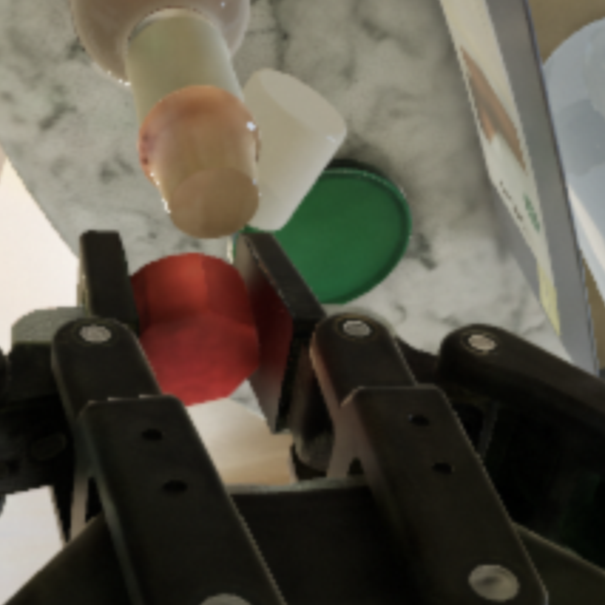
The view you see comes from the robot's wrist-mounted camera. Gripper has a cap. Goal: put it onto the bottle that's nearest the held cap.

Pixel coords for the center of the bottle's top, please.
(214, 204)
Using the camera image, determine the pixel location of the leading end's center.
(181, 303)
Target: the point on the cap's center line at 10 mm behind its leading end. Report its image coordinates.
(188, 344)
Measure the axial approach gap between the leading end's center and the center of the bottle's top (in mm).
20.5
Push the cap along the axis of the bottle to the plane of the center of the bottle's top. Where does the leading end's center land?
(169, 231)
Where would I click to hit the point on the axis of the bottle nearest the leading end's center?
(231, 276)
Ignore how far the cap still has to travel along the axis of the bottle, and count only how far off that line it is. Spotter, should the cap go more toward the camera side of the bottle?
Yes
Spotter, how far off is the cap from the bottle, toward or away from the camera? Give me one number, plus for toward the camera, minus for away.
-4.2 mm
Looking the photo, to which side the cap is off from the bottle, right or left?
Left
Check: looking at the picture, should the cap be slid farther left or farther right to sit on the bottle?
Farther right
